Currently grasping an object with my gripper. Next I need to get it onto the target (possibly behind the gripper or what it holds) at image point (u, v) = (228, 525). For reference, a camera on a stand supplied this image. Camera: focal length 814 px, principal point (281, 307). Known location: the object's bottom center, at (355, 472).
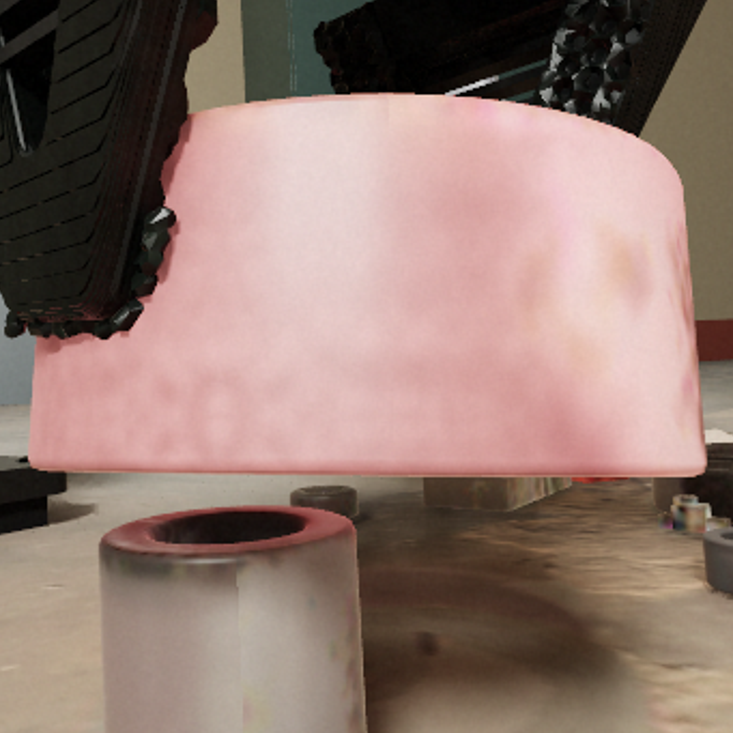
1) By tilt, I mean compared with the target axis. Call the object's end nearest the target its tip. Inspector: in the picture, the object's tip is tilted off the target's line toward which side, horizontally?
Left

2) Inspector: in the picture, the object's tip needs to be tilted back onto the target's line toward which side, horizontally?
Right

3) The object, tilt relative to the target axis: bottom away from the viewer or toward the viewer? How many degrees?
7 degrees toward

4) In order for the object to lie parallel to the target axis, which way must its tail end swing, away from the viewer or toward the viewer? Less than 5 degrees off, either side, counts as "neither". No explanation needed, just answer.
Toward

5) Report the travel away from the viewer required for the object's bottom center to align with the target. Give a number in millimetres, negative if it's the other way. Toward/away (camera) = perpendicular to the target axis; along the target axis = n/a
-1.5

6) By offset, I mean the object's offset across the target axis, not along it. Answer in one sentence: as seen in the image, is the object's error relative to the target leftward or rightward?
Its error is rightward.

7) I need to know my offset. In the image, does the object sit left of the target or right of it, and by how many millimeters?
Right of it, 14.3 mm

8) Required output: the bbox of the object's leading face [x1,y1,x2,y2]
[27, 469, 708, 477]

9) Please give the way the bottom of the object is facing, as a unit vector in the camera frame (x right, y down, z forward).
[-0.01, 0.98, -0.19]

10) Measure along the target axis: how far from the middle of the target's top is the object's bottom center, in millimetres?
4.9 mm

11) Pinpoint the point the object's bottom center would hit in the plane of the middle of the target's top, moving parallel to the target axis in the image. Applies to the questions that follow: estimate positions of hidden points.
(357, 517)
